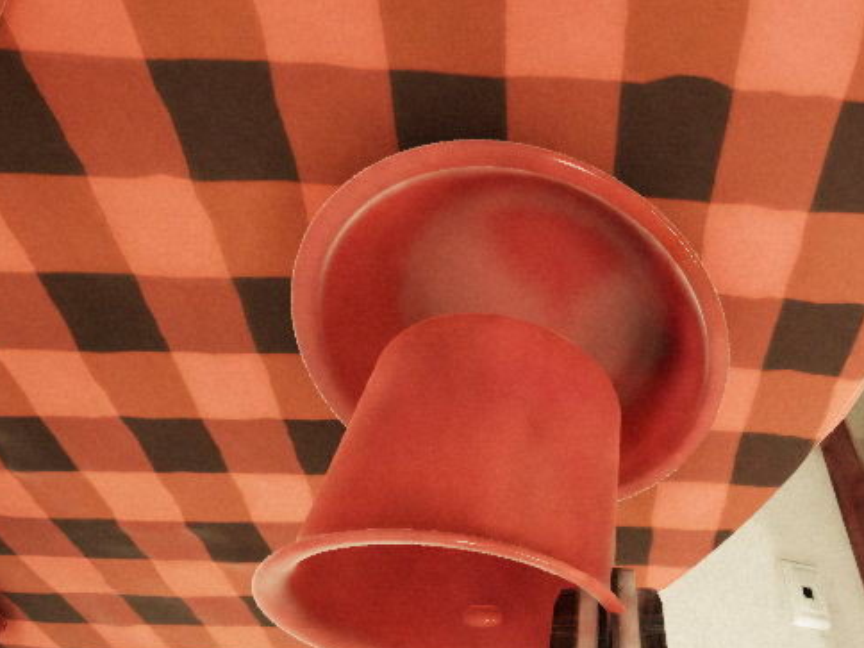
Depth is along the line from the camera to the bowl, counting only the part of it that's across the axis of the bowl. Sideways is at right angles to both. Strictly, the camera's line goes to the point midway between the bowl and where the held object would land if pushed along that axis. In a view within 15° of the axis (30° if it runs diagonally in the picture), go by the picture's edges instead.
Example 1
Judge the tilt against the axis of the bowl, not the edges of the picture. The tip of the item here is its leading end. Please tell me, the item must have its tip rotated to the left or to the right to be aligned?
To the right.

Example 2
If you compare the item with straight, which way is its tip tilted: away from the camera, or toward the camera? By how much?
Toward the camera, 9.4 degrees

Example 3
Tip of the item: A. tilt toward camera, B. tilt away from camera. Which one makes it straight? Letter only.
B

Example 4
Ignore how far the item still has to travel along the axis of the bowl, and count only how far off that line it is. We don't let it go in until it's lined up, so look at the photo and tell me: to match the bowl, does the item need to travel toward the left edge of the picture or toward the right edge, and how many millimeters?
Toward the right edge, 3 mm

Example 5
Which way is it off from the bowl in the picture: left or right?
Left

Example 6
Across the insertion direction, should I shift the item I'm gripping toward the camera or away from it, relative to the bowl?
I should shift it away from the camera.

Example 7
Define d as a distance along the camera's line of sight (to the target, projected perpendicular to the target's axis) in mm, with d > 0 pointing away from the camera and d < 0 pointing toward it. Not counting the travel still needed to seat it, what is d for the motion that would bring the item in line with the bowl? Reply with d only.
9
